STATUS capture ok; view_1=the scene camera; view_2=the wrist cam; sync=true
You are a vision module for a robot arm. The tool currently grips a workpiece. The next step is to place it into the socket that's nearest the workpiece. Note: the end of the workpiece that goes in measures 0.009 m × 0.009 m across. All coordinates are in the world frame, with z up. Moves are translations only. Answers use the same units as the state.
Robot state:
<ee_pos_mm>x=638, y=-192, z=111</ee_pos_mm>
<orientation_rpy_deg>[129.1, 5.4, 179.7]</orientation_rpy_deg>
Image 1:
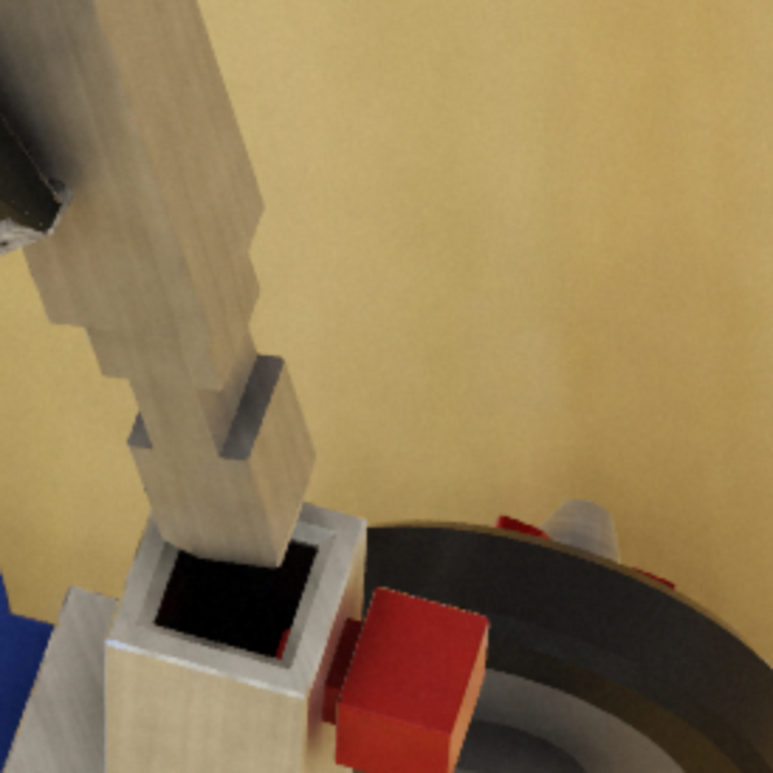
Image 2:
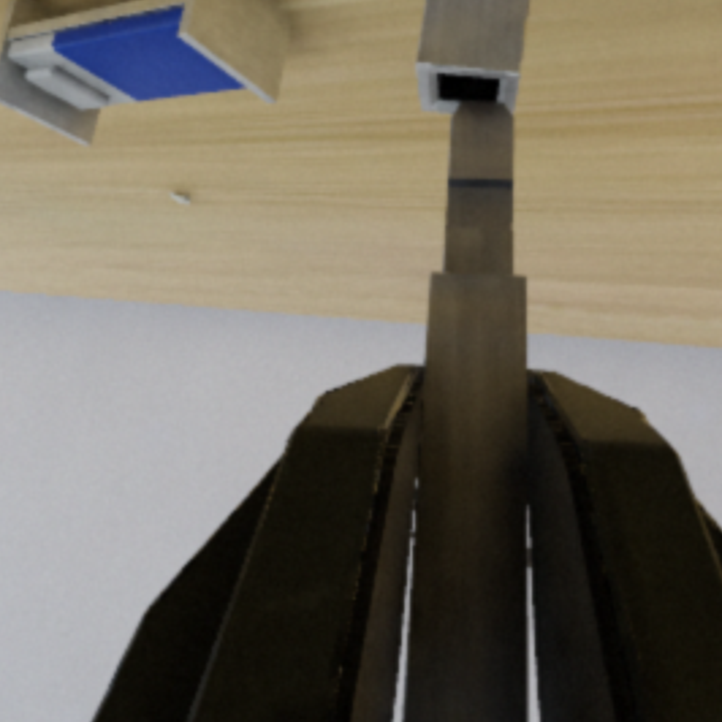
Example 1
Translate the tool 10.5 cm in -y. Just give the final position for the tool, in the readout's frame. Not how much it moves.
x=638, y=-297, z=111

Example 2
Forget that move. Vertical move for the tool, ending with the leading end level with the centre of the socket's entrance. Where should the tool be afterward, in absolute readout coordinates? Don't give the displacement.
x=638, y=-192, z=108
